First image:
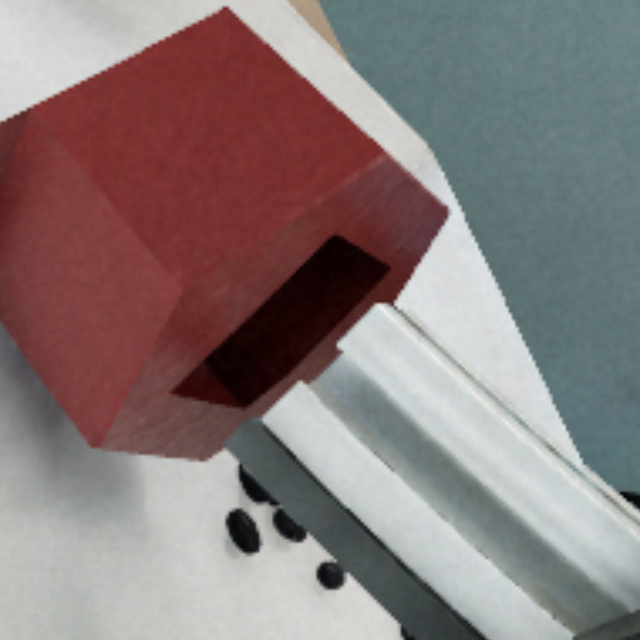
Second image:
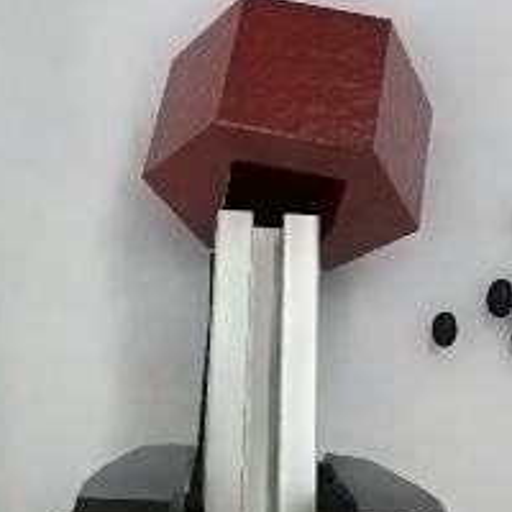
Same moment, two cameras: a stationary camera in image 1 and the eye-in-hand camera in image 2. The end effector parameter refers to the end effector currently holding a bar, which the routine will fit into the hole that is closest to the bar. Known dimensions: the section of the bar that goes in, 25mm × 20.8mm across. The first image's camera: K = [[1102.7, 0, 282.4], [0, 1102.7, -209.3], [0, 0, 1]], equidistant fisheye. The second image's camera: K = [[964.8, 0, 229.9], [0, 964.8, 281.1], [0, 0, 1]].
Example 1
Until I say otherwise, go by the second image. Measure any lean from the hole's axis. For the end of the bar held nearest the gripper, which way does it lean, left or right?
right
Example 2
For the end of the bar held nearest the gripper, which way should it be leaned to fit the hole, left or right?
left
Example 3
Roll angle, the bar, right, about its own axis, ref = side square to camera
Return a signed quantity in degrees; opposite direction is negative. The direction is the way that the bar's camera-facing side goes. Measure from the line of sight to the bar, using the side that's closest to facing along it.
3.0
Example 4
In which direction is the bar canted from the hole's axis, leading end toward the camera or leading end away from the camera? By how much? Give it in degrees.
0.4° toward
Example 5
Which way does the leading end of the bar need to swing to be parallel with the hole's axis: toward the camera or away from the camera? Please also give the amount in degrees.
0.4° away
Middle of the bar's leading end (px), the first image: [320, 372]
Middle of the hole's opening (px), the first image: [288, 329]
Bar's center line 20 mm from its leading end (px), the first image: [435, 484]
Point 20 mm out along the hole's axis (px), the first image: [393, 436]
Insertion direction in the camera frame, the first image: [-0.62, -0.43, 0.65]
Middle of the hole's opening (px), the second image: [279, 205]
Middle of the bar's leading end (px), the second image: [261, 238]
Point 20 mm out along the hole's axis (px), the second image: [263, 290]
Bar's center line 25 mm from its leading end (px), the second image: [258, 352]
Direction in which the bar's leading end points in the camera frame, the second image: [0.04, -0.90, 0.42]
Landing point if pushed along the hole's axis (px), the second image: [268, 204]
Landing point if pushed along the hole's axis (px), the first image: [278, 329]
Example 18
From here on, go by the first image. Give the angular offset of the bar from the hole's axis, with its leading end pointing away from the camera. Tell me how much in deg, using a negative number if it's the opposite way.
-7.8
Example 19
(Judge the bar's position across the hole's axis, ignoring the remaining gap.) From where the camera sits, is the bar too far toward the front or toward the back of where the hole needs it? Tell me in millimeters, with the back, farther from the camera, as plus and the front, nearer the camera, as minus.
-2 mm
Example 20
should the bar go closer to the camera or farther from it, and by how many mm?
farther from the camera, 2 mm
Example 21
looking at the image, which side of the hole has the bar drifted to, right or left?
left
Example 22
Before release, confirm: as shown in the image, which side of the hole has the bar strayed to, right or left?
Left
